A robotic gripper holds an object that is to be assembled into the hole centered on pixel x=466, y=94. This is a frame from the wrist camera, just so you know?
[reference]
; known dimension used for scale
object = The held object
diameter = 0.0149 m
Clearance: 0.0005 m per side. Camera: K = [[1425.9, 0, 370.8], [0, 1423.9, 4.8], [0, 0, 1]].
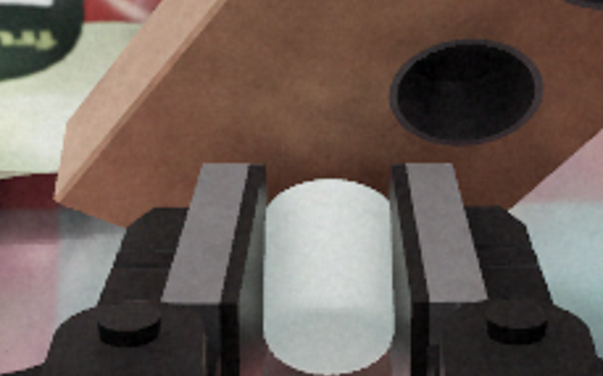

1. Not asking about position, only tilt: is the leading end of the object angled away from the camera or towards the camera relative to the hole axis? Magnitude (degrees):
0°

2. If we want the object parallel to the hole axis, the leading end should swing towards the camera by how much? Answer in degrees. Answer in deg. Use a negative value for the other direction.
0

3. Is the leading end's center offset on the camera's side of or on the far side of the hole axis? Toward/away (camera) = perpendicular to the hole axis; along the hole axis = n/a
far side

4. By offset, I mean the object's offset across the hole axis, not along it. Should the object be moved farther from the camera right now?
No

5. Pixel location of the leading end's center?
[330, 220]

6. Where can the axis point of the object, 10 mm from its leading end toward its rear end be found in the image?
[329, 294]

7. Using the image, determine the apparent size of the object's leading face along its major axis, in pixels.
134

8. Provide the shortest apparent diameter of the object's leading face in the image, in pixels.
83

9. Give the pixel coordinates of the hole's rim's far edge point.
[466, 140]

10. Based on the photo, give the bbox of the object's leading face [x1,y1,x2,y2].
[263, 177, 397, 261]

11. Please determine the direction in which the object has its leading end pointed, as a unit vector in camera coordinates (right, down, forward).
[-0.01, -0.68, 0.73]

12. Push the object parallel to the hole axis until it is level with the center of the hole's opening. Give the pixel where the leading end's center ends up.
[329, 137]

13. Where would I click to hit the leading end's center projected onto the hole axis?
[475, 177]

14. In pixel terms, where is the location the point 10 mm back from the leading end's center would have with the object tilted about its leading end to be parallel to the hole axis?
[331, 294]
